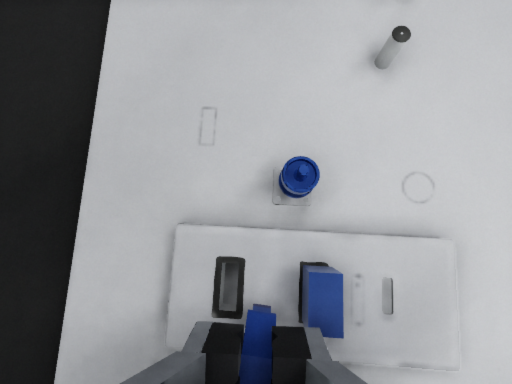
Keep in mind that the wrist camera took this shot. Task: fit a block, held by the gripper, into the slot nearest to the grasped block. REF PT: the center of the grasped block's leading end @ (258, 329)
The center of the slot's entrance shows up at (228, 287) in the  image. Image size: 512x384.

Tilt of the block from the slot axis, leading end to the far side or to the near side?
near side
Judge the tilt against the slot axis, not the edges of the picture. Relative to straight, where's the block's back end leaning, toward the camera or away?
It's leaning away from the camera.
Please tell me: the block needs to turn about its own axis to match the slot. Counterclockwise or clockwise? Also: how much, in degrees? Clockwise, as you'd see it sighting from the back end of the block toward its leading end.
5° counterclockwise
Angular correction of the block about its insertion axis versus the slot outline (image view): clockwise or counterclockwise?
counterclockwise
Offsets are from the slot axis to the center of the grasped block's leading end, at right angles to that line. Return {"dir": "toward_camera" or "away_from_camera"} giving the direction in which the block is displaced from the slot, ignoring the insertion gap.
{"dir": "away_from_camera"}
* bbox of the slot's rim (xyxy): [218, 262, 239, 312]
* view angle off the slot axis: 15°
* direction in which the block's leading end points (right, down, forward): [0.05, 0.05, 1.00]
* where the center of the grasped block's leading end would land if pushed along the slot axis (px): (259, 321)
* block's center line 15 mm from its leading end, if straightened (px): (257, 347)
